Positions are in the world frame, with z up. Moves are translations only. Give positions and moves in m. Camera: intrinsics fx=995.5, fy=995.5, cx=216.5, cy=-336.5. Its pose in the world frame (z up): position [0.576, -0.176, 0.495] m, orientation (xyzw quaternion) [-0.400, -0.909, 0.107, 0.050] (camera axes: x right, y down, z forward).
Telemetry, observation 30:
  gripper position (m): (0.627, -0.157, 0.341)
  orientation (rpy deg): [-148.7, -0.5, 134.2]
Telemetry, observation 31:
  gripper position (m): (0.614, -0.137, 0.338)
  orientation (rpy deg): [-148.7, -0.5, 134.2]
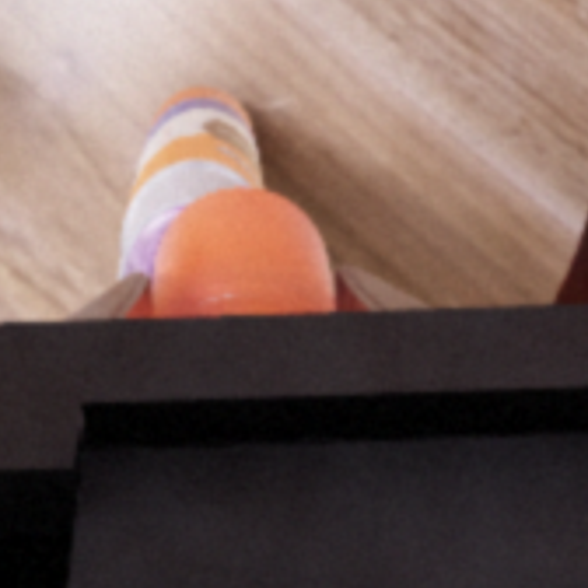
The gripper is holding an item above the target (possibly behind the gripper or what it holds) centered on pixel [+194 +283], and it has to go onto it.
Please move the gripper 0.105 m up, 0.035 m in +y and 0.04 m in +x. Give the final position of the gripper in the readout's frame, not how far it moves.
(0.654, -0.102, 0.443)

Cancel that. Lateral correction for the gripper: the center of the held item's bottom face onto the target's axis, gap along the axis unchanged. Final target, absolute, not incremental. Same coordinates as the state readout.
(0.621, -0.140, 0.338)
